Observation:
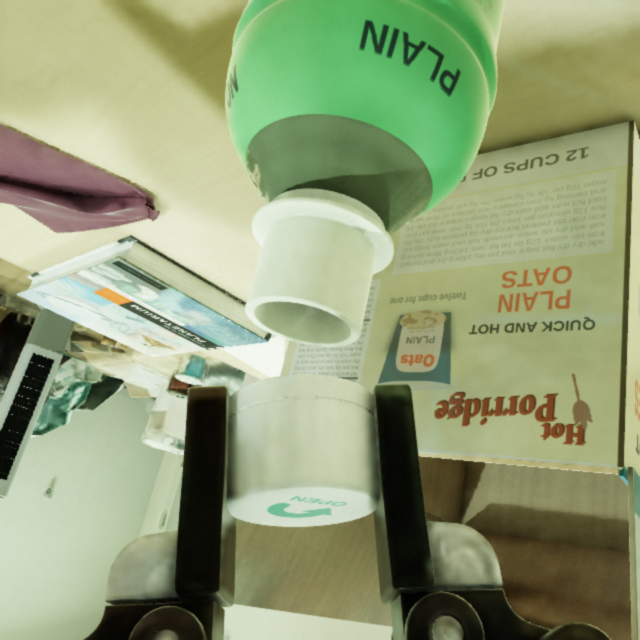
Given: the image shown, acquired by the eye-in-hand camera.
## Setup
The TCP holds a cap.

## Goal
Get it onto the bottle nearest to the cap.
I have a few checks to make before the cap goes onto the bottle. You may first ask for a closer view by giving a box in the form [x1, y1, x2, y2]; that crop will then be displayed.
[130, 200, 510, 580]
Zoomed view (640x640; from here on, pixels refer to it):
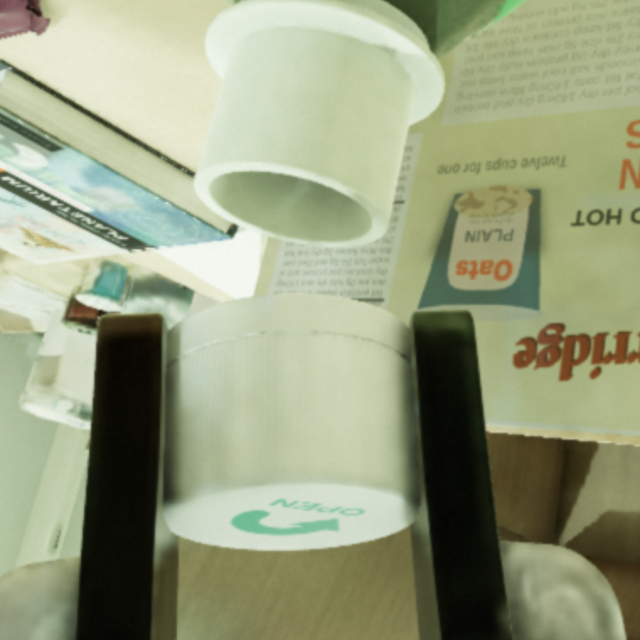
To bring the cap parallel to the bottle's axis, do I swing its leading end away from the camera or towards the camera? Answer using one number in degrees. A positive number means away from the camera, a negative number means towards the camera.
-11
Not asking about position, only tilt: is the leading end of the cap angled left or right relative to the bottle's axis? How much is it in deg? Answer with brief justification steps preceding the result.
Leading end at (288, 348)
20 mm back along its center line: (291, 514)
If it were straight, that would be at (250, 515)
The difference has a component of 39.4 px right
At about 8.81 px/mm, that's 39.4 / 8.81 = 4.5 mm
Its rear end leans asin(4.5 / 20) = 13° that way, so its leading end points left
Answer: 13° left
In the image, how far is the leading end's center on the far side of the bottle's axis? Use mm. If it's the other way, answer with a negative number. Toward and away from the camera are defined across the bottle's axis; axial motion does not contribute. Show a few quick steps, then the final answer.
Leading end at (288, 348), bottle at (290, 209)
Gap along the axis ≈ 17.2 mm
Pushed straight on, it lands at (317, 220)
Its miss has a component of 4.9 px away from the camera
Scale that way ≈ 2.81 px/mm
Offset = 4.9 / 2.81 = 1.7 mm
Answer: 1.7
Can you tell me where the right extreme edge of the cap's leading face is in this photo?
(411, 351)
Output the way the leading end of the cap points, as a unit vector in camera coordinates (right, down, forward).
[-0.03, -0.85, 0.52]
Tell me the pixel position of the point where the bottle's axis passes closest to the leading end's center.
(258, 338)
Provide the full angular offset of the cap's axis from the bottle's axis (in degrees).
17
